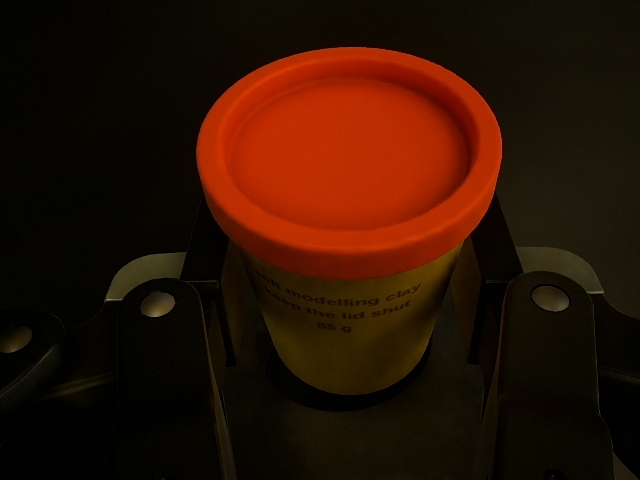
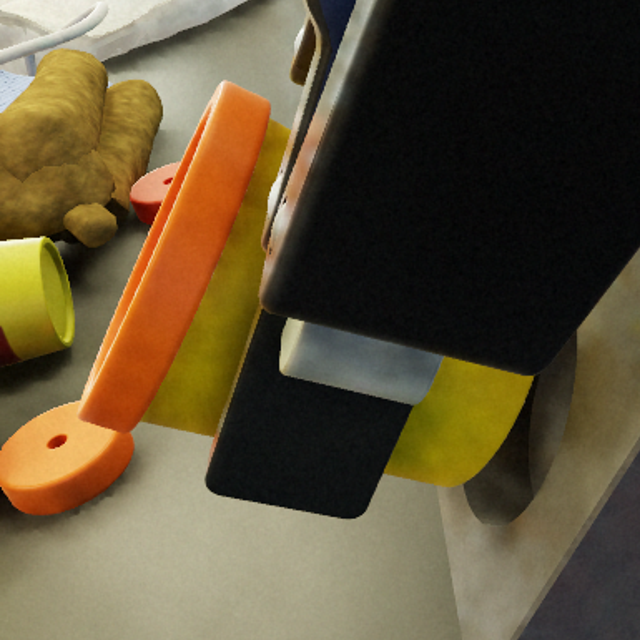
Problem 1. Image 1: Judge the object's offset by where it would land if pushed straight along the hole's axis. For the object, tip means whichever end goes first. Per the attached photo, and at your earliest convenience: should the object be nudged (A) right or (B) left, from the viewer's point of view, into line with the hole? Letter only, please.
B
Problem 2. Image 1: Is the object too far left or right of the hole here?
right
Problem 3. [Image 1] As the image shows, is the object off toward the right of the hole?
Yes
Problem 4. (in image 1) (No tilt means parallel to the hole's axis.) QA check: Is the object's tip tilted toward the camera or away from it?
The tip is tilted 8.0° away from the camera.
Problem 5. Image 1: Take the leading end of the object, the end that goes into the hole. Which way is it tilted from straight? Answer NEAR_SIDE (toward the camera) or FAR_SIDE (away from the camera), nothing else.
FAR_SIDE
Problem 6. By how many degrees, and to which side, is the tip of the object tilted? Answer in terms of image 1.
3.4° to the left
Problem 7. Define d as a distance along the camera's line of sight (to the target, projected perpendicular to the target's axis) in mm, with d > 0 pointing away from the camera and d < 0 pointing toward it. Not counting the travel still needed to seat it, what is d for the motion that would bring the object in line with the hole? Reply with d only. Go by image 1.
1.1
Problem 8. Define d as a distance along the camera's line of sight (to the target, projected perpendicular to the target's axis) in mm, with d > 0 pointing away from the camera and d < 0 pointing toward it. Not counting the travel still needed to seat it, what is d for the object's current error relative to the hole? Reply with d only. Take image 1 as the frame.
-1.1
